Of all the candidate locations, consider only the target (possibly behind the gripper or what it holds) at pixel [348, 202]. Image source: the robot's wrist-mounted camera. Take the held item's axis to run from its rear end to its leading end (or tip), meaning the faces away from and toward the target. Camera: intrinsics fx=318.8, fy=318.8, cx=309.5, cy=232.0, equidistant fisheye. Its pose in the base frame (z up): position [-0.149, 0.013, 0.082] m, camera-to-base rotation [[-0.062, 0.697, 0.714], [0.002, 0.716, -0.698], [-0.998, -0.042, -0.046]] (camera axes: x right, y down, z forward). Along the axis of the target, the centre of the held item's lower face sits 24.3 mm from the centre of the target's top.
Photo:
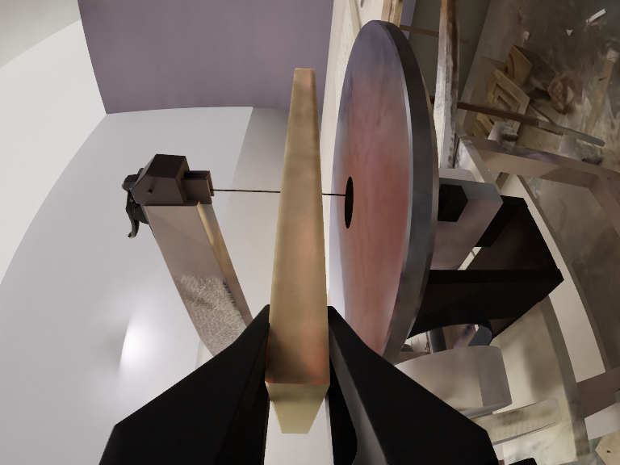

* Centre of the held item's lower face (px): x=312, y=226
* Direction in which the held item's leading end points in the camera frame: [1.00, 0.03, 0.04]
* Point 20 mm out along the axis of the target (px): x=319, y=201
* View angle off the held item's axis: 87°
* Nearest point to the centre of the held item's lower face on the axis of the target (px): x=313, y=200
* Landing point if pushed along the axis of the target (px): x=348, y=228

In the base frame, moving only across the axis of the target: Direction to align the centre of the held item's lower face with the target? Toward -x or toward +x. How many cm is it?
-x, 1.12 cm

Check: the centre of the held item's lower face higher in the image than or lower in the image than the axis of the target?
Lower

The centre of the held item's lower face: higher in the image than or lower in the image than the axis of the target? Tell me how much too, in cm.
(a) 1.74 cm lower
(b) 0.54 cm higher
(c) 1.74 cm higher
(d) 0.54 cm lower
a

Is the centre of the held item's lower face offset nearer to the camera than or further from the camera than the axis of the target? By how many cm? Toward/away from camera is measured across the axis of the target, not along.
Unclear from this view: probably between 0.80 cm nearer and 1.00 cm further. I'd look again from closer, or from another side.

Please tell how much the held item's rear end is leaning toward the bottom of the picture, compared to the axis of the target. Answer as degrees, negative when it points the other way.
+1

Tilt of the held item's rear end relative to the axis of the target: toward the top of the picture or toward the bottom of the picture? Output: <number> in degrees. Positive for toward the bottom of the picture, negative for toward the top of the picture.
+1

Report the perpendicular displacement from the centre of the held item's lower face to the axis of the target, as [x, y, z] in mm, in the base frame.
[-11.2, -13.5, 0.0]

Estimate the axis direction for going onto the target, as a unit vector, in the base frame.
[0.00, 0.00, -1.00]

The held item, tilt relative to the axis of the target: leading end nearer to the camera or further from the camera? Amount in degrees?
0°

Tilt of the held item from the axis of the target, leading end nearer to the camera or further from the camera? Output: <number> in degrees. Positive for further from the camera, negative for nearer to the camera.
0

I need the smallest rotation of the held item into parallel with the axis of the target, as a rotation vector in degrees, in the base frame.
[0, -1, 0]
